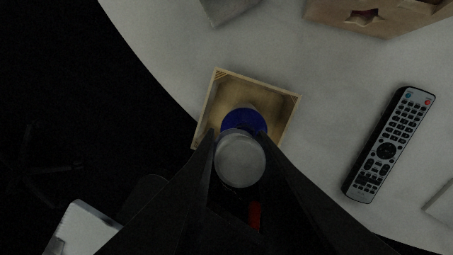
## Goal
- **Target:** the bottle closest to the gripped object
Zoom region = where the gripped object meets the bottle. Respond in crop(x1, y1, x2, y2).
crop(160, 110, 280, 230)
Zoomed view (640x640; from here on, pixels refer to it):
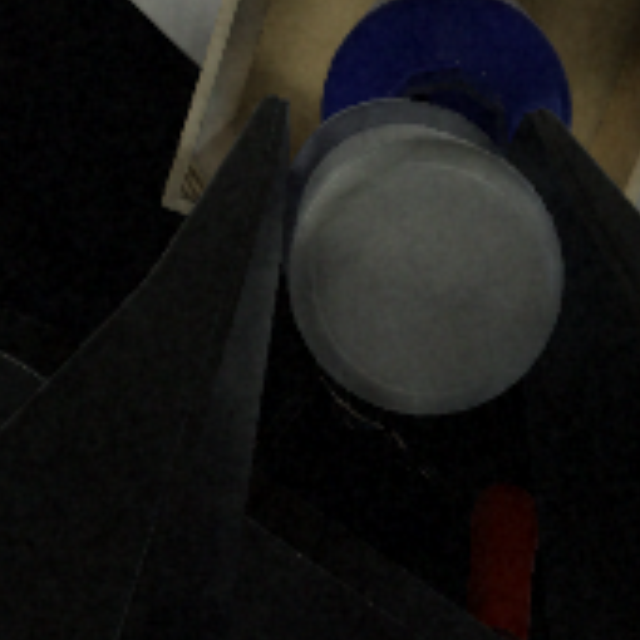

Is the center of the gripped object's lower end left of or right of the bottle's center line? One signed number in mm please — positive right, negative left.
-7.1

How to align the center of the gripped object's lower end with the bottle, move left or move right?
right

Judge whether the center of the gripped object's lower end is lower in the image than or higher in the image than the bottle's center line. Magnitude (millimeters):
higher, 0.9 mm

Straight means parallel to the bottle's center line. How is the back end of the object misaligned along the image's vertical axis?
Tilted up

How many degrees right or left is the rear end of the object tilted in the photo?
7° right.

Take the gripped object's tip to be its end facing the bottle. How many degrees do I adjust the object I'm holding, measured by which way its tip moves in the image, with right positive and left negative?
7°

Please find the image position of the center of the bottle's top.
(444, 145)

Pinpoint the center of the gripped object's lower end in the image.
(390, 207)

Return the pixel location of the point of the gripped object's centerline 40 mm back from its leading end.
(424, 262)

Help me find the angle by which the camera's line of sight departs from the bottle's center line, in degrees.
14°

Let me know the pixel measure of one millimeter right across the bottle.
5.8

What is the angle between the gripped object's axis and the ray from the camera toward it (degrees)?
8°

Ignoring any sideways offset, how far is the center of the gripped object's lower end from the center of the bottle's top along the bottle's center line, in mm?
Can't tell exactly from nearly end-on: probably 30 to 46 mm. A look from the side would help.

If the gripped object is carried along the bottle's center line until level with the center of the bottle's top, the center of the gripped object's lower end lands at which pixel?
(403, 139)
